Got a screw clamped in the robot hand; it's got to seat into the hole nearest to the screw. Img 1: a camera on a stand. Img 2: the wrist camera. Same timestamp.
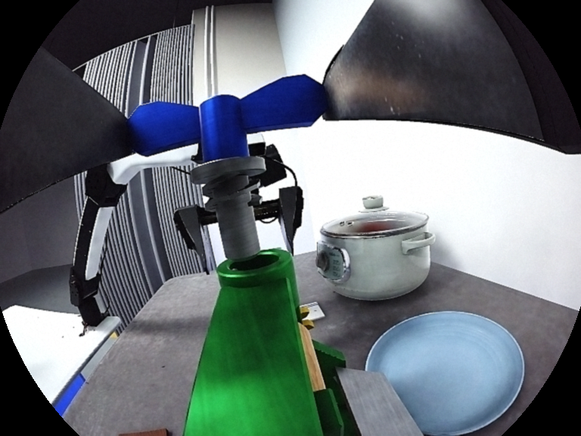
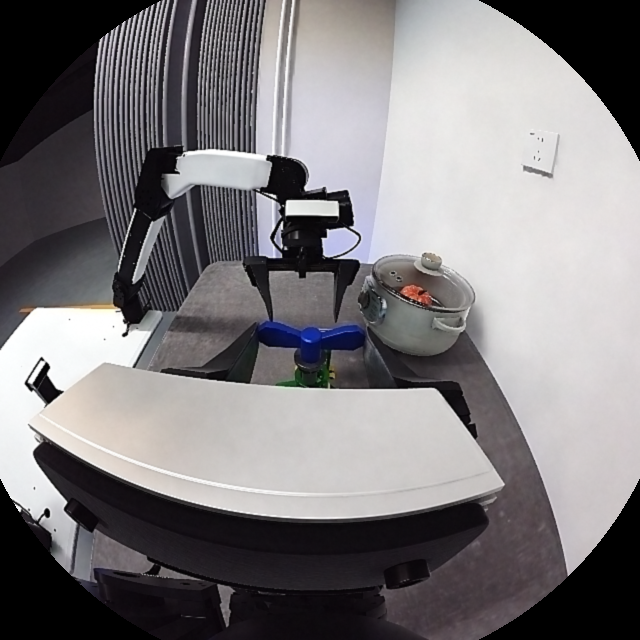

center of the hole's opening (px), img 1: (253, 260)
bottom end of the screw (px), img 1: (243, 257)
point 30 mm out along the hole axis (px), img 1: (239, 182)
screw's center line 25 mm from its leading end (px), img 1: (229, 181)
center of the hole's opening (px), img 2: (312, 373)
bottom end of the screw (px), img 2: (309, 380)
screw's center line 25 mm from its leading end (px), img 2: (310, 360)
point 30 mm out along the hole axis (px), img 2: (313, 349)
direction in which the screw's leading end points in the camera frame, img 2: [-0.06, 0.76, 0.64]
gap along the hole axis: 5 mm
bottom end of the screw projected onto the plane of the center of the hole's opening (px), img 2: (309, 383)
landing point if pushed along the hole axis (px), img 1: (246, 270)
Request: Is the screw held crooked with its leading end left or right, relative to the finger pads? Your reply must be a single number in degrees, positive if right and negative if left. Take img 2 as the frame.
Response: 1
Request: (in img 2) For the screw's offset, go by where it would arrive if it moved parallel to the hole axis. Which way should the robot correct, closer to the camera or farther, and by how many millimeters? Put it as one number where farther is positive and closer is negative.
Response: +10 mm
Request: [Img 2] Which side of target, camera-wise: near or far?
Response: Near.
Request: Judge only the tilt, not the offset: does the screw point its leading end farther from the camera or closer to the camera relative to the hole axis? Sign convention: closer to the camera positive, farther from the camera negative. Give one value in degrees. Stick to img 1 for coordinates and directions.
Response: -1
